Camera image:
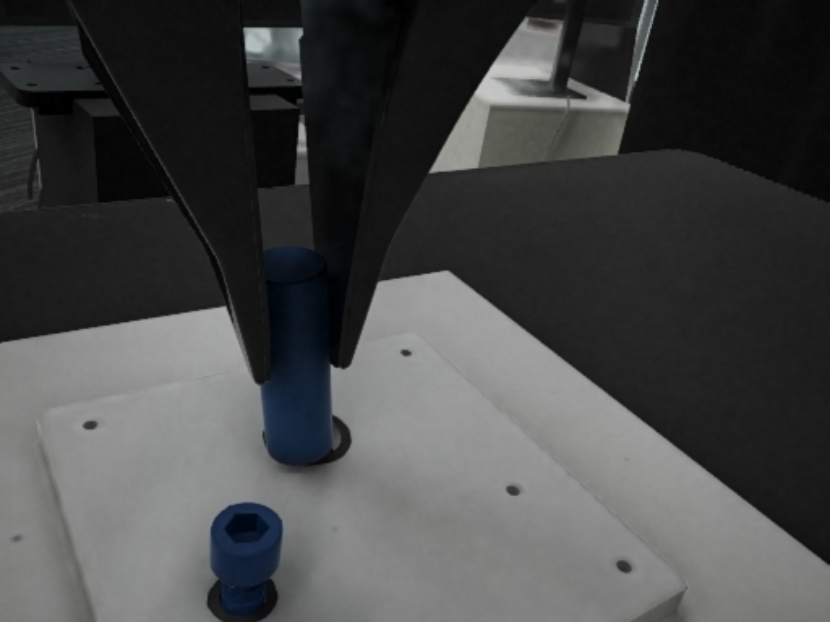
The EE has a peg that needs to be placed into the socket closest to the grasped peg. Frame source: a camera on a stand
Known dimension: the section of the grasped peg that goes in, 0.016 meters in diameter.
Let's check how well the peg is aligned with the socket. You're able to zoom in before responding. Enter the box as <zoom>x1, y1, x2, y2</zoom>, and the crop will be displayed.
<zoom>110, 200, 470, 560</zoom>
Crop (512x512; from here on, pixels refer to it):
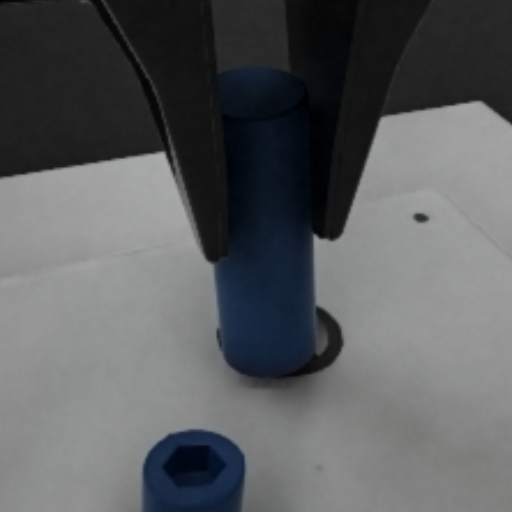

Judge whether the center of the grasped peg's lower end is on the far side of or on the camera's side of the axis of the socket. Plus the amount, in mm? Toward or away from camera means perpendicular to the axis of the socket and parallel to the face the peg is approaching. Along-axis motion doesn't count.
Camera's side, 6 mm

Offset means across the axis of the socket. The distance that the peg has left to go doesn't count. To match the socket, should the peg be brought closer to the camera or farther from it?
Farther

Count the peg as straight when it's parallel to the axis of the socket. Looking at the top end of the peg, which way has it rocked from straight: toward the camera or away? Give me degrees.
Toward the camera, 3°

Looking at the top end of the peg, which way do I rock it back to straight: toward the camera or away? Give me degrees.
Away from the camera, 3°
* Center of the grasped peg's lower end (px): x=269, y=346
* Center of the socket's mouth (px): x=279, y=334
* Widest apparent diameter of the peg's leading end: 95 px
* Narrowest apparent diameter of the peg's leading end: 64 px
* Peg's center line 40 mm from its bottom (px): x=255, y=148
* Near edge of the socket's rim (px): x=276, y=367
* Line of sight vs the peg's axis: 47°
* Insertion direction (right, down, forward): [-0.15, 0.86, 0.49]
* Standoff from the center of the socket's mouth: 2 mm
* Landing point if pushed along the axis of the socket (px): x=269, y=355
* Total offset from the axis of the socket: 6 mm
